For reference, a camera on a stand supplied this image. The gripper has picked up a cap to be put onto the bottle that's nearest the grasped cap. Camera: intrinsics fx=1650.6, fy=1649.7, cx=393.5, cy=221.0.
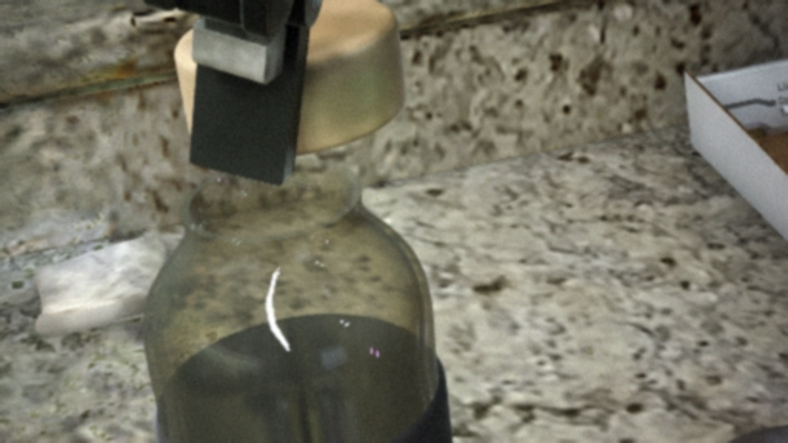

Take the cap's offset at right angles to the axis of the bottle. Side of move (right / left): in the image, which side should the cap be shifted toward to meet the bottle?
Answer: Left
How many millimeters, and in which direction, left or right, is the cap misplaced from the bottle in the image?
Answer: 8.9 mm, right
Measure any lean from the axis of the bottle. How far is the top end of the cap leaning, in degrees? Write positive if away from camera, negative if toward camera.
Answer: +2.3°
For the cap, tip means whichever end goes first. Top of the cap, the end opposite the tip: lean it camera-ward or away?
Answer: Camera-ward
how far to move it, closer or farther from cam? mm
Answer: closer, 14.1 mm
